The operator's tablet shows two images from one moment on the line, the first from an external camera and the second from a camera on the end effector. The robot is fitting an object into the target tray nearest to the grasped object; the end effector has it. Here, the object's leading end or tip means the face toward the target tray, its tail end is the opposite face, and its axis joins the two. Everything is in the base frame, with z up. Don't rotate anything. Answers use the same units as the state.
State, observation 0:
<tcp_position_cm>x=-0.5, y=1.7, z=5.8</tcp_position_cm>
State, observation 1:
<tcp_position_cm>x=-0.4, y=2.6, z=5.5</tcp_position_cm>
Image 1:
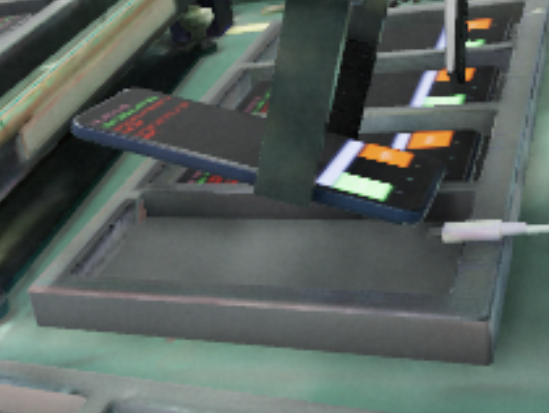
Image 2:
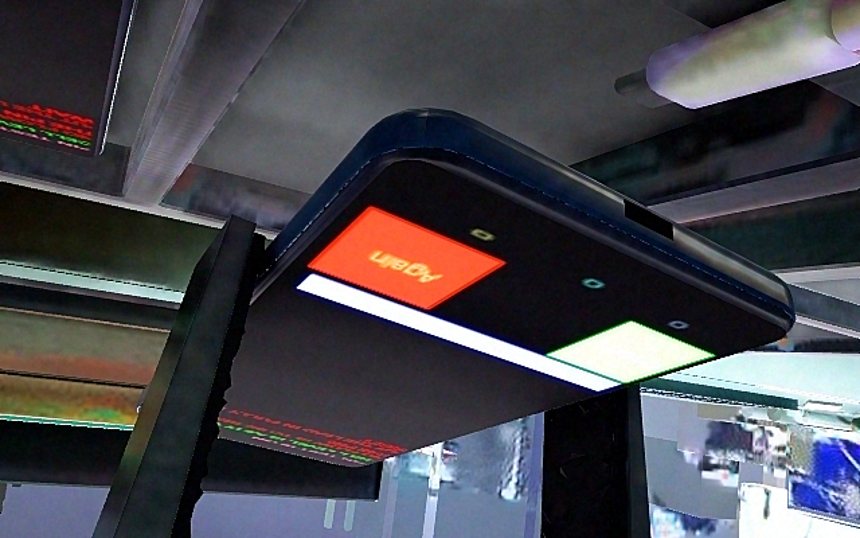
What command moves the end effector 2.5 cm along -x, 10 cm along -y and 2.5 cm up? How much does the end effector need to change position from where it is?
x=-2.5, y=-10.0, z=2.5
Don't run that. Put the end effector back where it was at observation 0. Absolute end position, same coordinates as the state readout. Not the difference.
x=-0.5, y=1.7, z=5.8
